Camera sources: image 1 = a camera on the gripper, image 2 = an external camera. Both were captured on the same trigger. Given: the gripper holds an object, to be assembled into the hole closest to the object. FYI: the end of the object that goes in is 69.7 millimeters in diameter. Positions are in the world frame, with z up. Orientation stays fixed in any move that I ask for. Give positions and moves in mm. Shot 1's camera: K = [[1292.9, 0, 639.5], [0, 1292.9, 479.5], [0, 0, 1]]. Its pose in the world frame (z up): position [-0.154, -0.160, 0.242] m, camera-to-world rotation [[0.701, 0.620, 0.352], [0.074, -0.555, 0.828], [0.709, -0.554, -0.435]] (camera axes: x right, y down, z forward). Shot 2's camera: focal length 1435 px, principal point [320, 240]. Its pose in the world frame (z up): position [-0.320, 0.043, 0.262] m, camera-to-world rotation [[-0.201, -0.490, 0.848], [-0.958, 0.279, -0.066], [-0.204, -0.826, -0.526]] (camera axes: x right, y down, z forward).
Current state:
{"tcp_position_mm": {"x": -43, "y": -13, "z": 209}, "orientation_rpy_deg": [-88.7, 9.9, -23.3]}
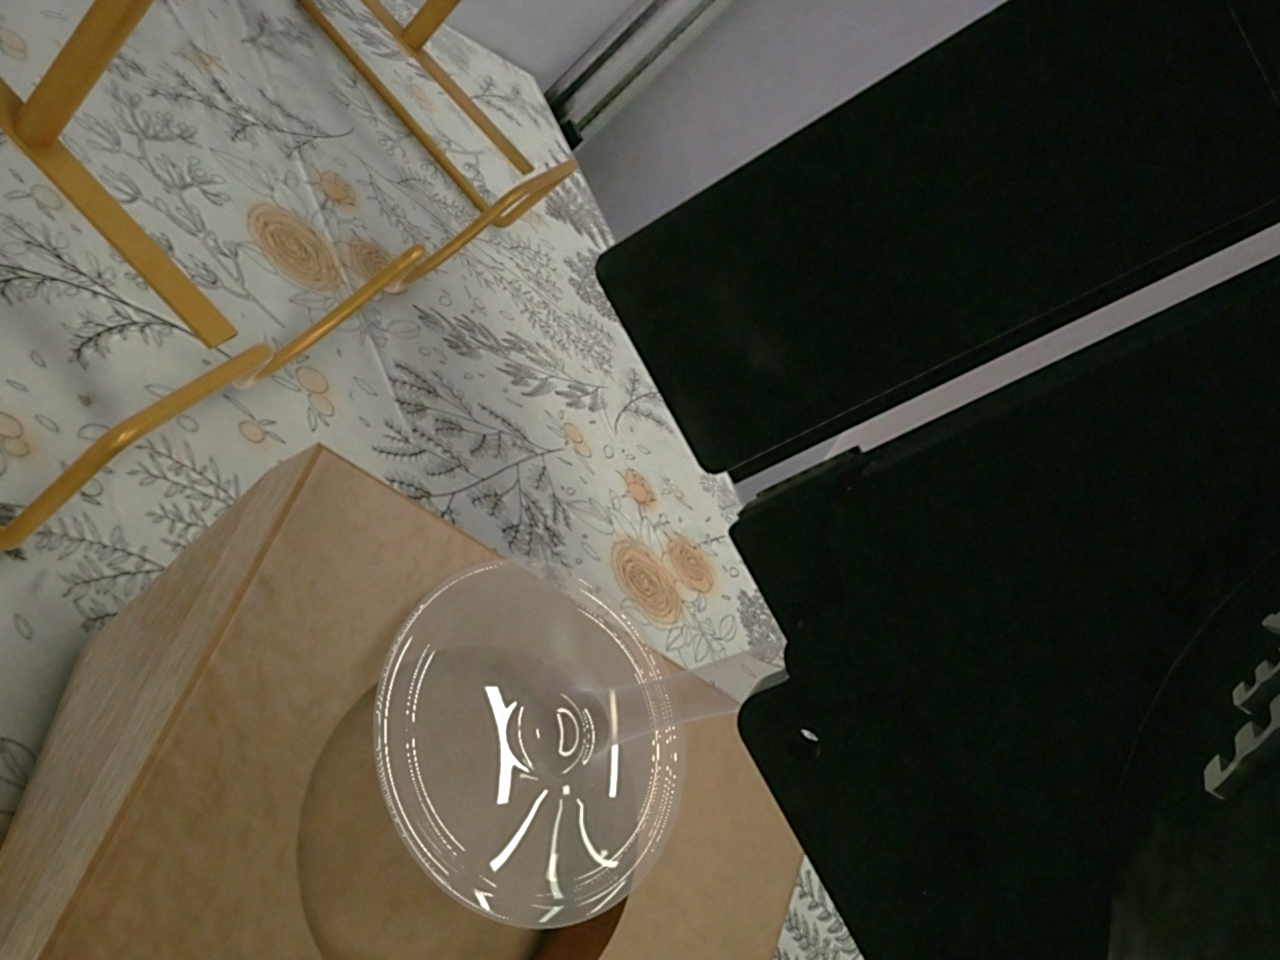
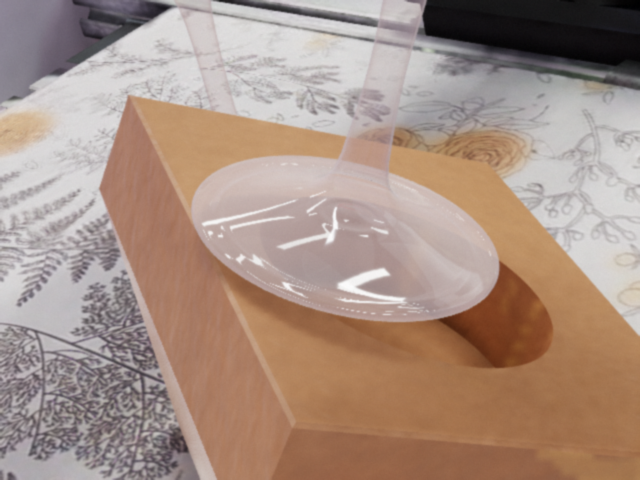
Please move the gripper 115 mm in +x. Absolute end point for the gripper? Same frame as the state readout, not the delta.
{"x": 72, "y": -13, "z": 209}
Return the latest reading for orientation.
[-88.7, 9.9, -23.3]
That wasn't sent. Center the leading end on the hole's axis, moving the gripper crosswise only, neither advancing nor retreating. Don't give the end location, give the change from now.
{"x": 4, "y": -17, "z": -10}
